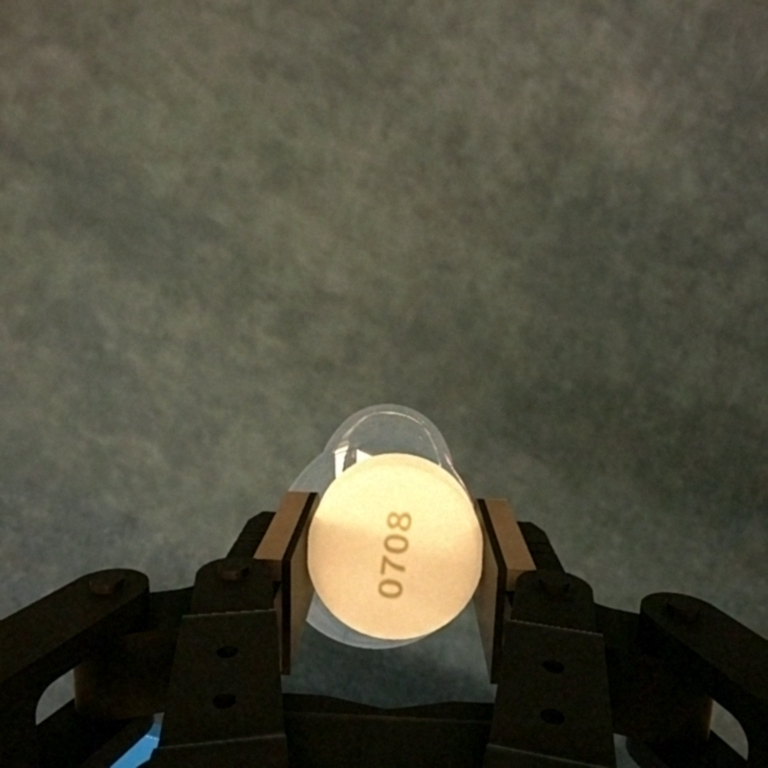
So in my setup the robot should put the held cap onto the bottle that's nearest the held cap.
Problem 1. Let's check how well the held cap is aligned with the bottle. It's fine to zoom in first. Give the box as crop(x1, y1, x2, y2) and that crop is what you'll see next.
crop(200, 290, 570, 660)
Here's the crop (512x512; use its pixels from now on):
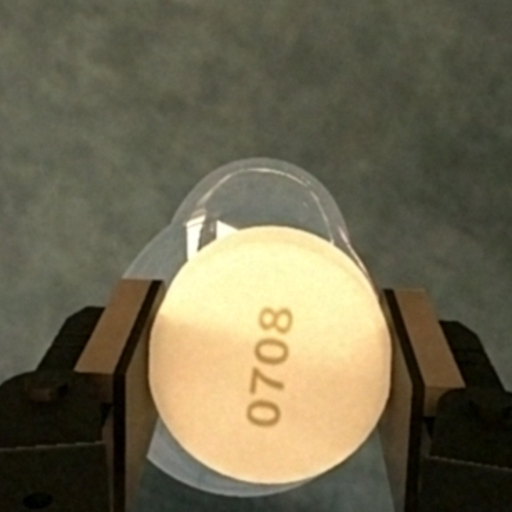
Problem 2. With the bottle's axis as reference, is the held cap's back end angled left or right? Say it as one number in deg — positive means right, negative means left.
0
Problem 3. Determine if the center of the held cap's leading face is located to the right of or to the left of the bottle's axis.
right
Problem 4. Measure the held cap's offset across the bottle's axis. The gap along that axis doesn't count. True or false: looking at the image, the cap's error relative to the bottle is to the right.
True
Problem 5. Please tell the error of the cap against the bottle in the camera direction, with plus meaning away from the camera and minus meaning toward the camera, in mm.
-15.7 mm
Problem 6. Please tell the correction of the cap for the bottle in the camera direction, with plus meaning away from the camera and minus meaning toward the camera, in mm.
+15.7 mm
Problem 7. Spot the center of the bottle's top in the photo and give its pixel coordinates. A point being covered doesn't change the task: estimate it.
(235, 409)
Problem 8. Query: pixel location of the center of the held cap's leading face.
(270, 334)
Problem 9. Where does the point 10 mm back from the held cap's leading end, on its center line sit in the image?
(270, 353)
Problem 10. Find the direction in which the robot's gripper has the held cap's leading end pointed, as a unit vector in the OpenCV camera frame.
[0.03, -0.07, 1.00]
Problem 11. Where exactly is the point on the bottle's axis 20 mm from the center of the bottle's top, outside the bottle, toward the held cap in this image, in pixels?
(229, 455)
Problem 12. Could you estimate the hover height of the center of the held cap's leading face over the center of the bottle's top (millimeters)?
7.7 mm
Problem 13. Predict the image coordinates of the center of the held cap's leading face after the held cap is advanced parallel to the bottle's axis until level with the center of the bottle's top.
(271, 322)
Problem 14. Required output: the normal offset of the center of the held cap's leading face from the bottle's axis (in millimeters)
16.3 mm
